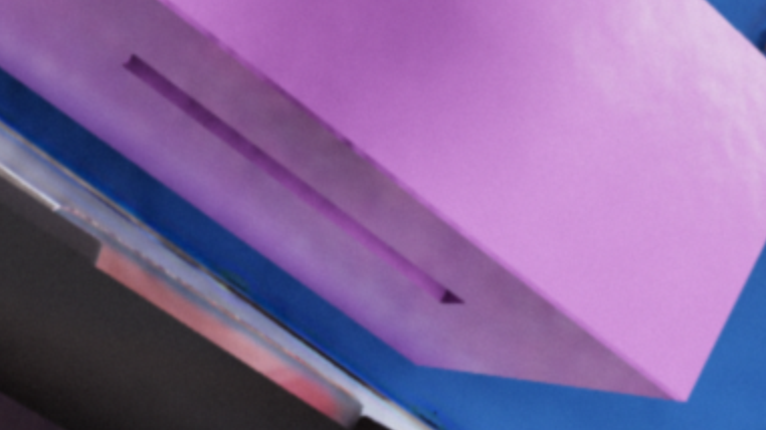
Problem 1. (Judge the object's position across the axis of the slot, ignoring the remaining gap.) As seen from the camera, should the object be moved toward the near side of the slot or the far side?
near
